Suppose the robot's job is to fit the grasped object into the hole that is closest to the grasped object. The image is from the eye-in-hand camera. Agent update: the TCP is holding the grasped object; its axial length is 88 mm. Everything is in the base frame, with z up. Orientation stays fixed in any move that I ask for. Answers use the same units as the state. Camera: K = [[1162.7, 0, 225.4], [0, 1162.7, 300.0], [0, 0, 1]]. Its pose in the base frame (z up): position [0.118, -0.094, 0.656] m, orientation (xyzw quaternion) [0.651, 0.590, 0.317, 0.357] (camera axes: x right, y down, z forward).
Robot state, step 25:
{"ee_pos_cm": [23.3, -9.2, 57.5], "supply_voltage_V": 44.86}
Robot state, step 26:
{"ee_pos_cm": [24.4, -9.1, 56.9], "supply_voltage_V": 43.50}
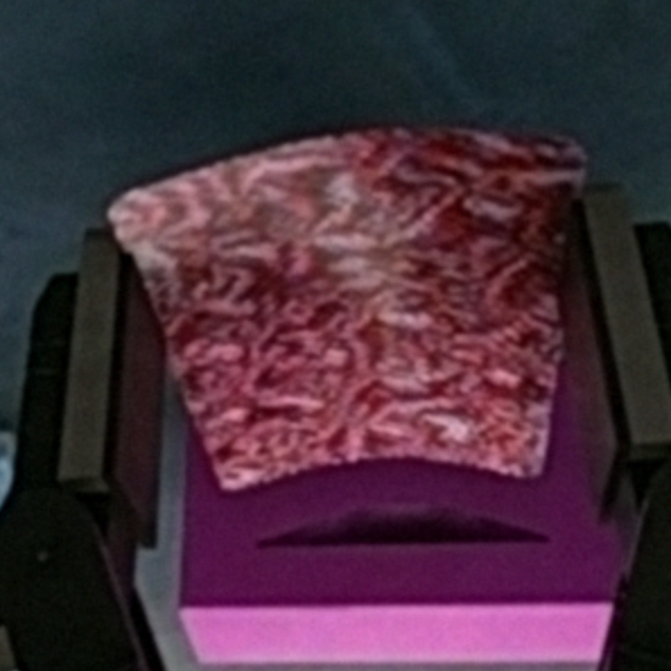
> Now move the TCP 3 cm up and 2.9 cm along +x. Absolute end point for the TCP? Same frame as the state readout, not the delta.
[27.3, -9.1, 59.9]

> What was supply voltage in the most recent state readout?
43.50 V

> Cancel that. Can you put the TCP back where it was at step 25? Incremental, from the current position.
[-1.1, -0.1, 0.6]
